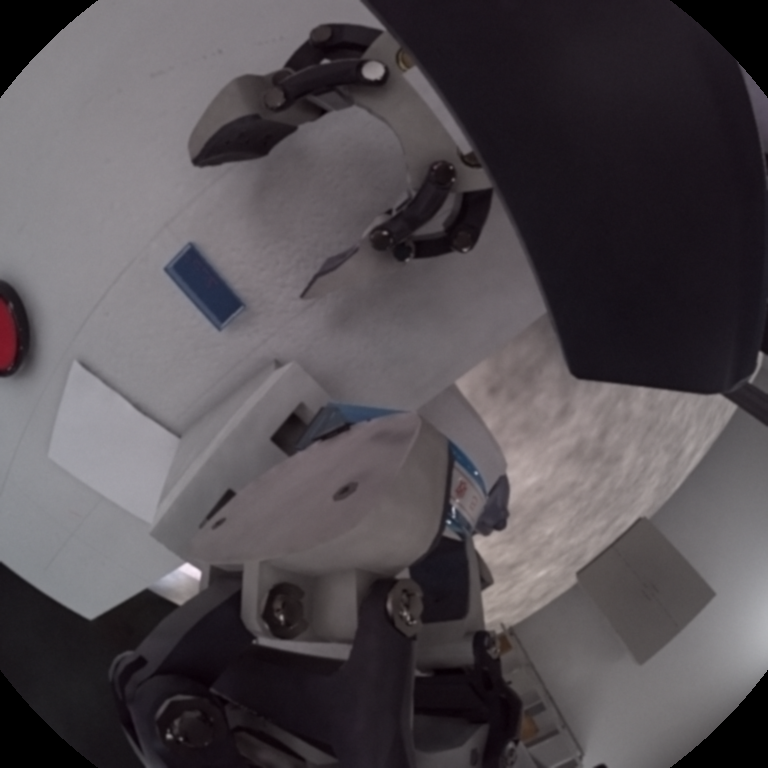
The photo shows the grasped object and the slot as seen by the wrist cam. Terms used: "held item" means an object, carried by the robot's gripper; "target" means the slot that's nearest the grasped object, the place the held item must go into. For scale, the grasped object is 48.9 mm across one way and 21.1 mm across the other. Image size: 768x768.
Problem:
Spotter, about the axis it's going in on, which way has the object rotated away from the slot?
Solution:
Counterclockwise
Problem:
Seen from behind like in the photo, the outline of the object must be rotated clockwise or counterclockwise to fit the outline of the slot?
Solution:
clockwise
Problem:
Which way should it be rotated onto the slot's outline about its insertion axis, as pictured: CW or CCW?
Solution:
CW
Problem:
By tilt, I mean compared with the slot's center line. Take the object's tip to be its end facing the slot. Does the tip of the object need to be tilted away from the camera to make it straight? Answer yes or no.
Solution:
yes
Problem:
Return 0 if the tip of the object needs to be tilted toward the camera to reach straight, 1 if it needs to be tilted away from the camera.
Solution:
1
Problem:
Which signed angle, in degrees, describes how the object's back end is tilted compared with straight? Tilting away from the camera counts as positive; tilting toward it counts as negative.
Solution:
+4°
